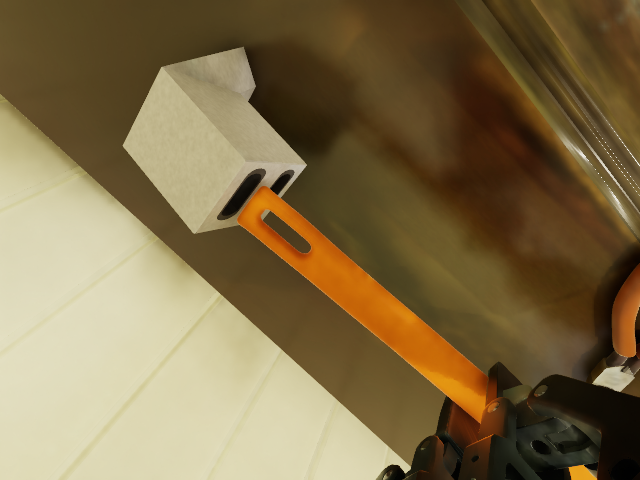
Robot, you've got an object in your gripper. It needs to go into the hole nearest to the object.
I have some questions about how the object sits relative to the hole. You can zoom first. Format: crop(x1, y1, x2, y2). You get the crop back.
crop(200, 100, 410, 310)
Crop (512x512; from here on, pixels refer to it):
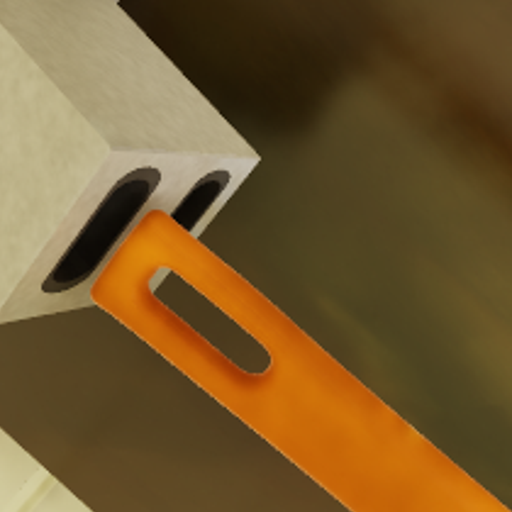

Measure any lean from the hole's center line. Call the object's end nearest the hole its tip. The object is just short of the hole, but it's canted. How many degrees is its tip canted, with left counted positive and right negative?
+9°

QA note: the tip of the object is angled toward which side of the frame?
Left

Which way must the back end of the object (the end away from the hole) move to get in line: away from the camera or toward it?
Toward it

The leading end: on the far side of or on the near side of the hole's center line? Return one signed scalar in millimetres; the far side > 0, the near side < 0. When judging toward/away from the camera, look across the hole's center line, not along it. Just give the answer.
0
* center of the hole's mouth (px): (101, 232)
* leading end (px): (118, 248)
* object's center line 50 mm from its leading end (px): (336, 433)
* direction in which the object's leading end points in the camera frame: [-0.76, -0.65, -0.09]
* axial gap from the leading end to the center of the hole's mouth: 4 mm
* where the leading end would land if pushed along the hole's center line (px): (102, 231)
